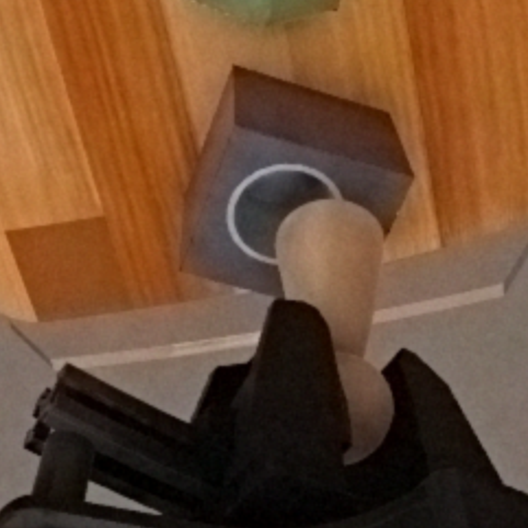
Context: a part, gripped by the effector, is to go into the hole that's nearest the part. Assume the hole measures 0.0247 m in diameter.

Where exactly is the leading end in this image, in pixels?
(329, 243)
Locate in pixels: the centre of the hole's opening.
(286, 215)
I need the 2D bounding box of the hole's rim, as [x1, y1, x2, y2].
[233, 169, 338, 259]
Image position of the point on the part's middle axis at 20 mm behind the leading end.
(331, 300)
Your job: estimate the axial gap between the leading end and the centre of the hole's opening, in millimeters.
18.2
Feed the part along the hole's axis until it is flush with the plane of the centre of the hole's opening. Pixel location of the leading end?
(321, 203)
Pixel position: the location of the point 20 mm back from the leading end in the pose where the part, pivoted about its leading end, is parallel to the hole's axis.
(339, 295)
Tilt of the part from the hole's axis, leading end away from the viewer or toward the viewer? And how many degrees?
3 degrees toward
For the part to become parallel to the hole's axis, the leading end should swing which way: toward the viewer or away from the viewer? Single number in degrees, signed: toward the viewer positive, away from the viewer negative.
-3
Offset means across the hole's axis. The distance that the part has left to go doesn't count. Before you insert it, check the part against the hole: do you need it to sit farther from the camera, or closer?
Farther
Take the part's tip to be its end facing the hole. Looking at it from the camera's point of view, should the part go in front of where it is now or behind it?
behind
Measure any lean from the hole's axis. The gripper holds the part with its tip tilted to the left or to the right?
The tip is tilted to the right.
